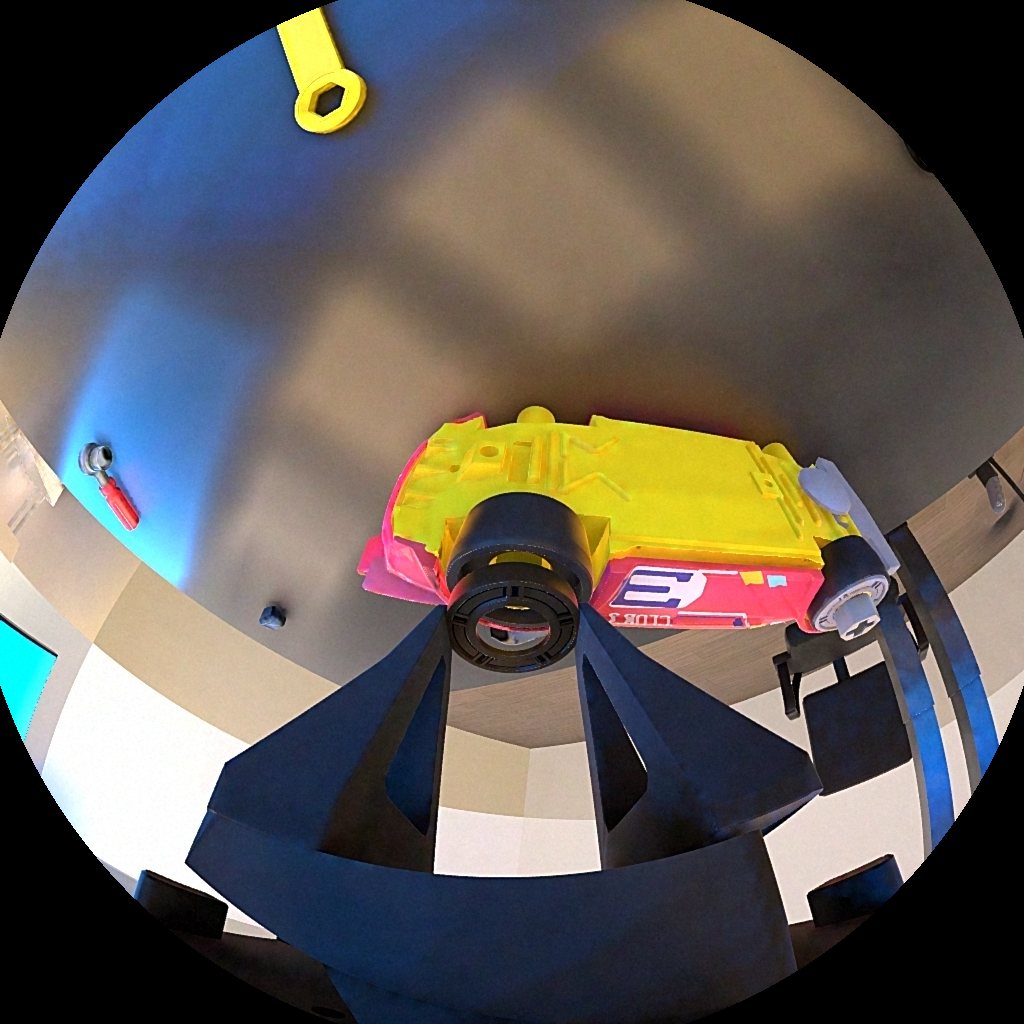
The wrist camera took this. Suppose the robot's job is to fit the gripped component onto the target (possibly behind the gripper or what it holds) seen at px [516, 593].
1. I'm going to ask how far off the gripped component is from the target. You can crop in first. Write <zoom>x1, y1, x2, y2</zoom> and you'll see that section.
<zoom>400, 480, 620, 700</zoom>
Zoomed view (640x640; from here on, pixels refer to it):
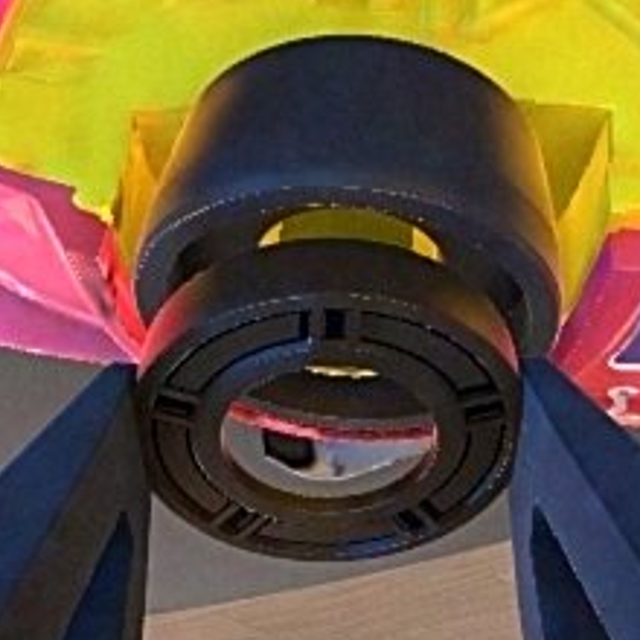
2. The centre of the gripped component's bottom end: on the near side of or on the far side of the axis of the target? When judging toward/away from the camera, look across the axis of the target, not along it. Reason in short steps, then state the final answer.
Leading end at [327, 384], target at [340, 328]
Gap along the axis ≈ 8.4 mm
Pushed straight on, it lands at [336, 318]
Its miss has a component of 10.3 px to the near side
Scale that way ≈ 5.21 px/mm
Offset = 10.3 / 5.21 = 2.0 mm
Final answer: Near side
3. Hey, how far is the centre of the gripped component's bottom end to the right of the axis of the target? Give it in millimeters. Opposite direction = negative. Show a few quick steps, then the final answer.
Leading end at [327, 384], target at [340, 328]
Gap along the axis ≈ 8.4 mm
Pushed straight on, it lands at [336, 318]
Its miss has a component of 5.1 px left
Scale that way ≈ 9.32 px/mm
Offset = 5.1 / 9.32 = 0.5 mm
Final answer: -0.5
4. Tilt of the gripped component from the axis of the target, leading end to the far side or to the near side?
Far side
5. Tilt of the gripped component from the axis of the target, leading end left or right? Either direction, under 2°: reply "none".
Left
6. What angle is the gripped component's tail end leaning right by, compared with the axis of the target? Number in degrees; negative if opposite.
6
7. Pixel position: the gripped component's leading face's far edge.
[318, 502]
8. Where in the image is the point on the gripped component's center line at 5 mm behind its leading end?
[328, 420]
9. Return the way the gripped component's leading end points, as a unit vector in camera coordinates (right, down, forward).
[-0.01, -0.49, 0.87]
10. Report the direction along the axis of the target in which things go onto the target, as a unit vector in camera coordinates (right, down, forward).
[0.10, -0.68, 0.72]
